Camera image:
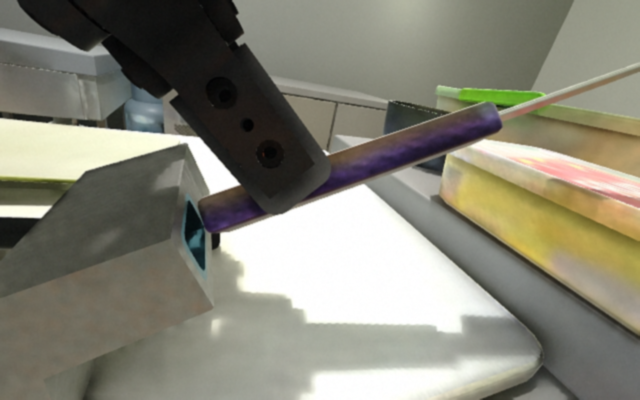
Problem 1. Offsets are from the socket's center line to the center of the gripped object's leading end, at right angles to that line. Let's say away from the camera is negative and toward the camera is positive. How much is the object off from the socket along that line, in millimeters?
-13 mm

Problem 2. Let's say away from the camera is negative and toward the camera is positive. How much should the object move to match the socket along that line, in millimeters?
+13 mm

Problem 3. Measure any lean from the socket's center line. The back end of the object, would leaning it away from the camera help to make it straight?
Yes

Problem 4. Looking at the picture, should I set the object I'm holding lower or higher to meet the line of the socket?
lower

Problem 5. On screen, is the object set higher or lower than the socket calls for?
higher
